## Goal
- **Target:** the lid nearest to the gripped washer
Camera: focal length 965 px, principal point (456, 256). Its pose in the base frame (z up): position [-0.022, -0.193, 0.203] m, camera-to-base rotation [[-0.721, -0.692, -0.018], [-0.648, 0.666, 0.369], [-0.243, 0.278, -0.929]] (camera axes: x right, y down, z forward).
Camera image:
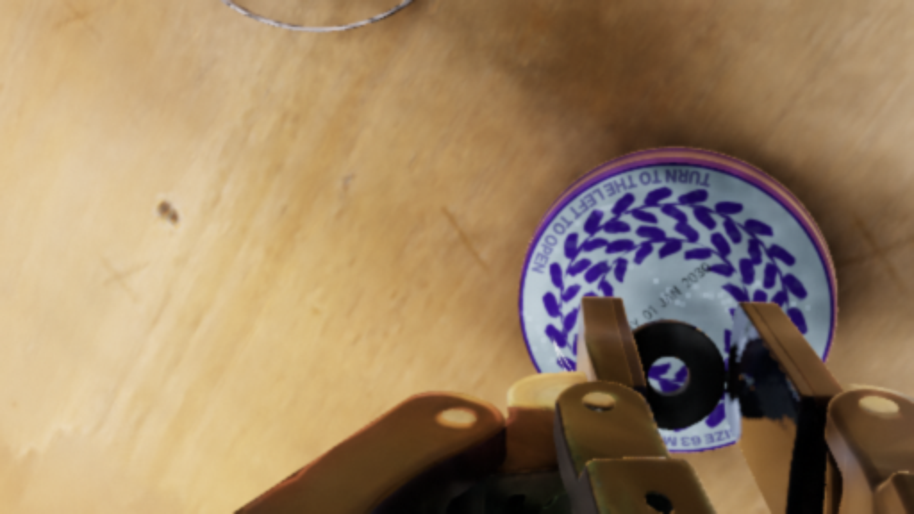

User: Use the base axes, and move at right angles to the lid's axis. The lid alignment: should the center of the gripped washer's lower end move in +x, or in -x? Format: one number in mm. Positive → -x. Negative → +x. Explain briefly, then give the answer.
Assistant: Move right ≈ -0.8 mm, along [-0.77, -0.64, 0.00]
Move away from the camera ≈ 0.4 mm, along [-0.64, 0.77, 0.00]
x: -0.8 × -0.77 + 0.4 × -0.64 = 0.4 mm
Answer: -0.4
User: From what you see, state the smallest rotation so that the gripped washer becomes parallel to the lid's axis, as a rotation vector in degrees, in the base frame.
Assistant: [-13, 4, 0]
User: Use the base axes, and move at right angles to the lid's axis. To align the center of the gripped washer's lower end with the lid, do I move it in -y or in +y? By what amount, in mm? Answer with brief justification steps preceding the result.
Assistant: Move right ≈ -0.8 mm, along [-0.77, -0.64, 0.00]
Move away from the camera ≈ 0.4 mm, along [-0.64, 0.77, 0.00]
y: -0.8 × -0.64 + 0.4 × 0.77 = 0.8 mm
Answer: 0.8 mm +y
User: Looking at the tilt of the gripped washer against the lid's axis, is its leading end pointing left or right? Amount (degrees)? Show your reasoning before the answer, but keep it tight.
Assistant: Leading end at (666, 372)
10 mm back along its center line: (677, 390)
If it were straight, that would be at (664, 396)
The difference has a component of 11.9 px right
At about 6.19 px/mm, that's 11.9 / 6.19 = 1.9 mm
Its tail end leans asin(1.9 / 10) = 11° that way, so its leading end points left
Answer: 11 degrees left
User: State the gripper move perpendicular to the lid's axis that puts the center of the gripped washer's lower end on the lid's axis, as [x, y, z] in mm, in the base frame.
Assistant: [0.4, 0.8, 0.0]
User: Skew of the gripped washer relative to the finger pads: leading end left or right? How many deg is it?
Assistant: Unclear from this view: somewhere between 26 degrees left and 5 degrees right. I'd look again from closer, or from another side.
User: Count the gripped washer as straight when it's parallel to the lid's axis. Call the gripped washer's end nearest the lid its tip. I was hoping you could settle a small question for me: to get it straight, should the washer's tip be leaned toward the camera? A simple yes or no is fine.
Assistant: Yes
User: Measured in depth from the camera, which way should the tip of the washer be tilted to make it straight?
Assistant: Toward the camera
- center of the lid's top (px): (669, 309)
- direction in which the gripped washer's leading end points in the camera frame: [0.05, -0.17, 0.98]
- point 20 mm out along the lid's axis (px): (665, 344)
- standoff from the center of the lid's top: 34.5 mm
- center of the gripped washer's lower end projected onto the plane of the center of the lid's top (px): (673, 308)
